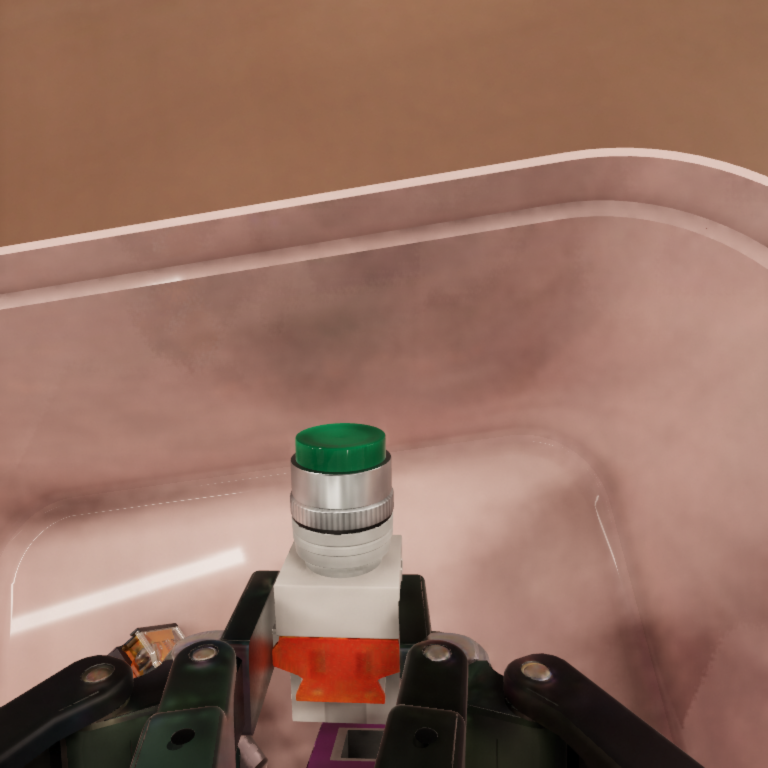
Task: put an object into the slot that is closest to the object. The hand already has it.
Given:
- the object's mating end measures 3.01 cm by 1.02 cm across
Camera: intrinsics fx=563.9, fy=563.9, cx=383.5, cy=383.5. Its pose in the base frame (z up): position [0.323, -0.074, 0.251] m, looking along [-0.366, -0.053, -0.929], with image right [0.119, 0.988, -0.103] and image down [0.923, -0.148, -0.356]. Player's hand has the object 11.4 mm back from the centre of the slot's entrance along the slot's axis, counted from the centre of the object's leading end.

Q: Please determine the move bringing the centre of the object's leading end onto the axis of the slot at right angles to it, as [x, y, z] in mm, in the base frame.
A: [0.8, 15.4, -4.2]
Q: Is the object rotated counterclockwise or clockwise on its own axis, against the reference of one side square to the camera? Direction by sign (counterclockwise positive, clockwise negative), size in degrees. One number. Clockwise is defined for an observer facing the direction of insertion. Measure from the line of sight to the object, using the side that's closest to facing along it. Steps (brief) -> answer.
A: Across its leading end, its midline runs from (296, 707) to (400, 711)
Square to the camera, that would run from (295, 713) to (400, 705)
So it's rolled about 8° clockwise
Final answer: -8
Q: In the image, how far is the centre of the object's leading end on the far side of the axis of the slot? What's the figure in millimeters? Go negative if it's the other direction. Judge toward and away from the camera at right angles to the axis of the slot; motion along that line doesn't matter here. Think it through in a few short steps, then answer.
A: Leading end at (348, 709), slot at (403, 744)
Gap along the axis ≈ 11.4 mm
Pushed straight in, it lands at (348, 751)
Its miss has a component of 4.8 px closer to the camera
Scale that way ≈ 1.98 px/mm
Offset = 4.8 / 1.98 = 2.4 mm
Final answer: -2.4
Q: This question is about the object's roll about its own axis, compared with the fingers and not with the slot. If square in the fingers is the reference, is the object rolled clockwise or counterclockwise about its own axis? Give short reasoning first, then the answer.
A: Across its leading end, its midline runs from (296, 707) to (400, 711)
Square in the fingers, that would run from (295, 710) to (400, 709)
So it's rolled about 3° clockwise
Final answer: clockwise
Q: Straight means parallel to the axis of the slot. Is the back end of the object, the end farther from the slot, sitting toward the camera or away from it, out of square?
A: Toward the camera
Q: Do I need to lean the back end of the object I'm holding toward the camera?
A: No.
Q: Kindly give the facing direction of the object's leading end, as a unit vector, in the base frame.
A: [0.83, -0.15, -0.54]
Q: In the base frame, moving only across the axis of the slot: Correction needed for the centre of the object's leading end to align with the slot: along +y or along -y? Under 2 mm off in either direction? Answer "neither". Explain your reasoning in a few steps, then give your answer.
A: Move right ≈ 15.8 mm, along [0.10, 0.99, -0.12]
Move farther from the camera ≈ 2.4 mm, along [-0.30, -0.09, -0.95]
y: 15.8 × 0.99 + 2.4 × -0.09 = 15.4 mm
Final answer: +y
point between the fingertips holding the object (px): (342, 611)
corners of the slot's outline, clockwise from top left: (347, 729), (461, 732), (464, 761), (340, 757)
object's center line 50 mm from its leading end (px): (343, 549)
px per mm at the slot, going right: 3.4
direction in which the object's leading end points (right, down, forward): [0.01, 0.98, 0.20]
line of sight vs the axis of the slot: 62 degrees
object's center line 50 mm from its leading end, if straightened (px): (346, 532)
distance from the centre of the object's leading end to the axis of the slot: 16.0 mm
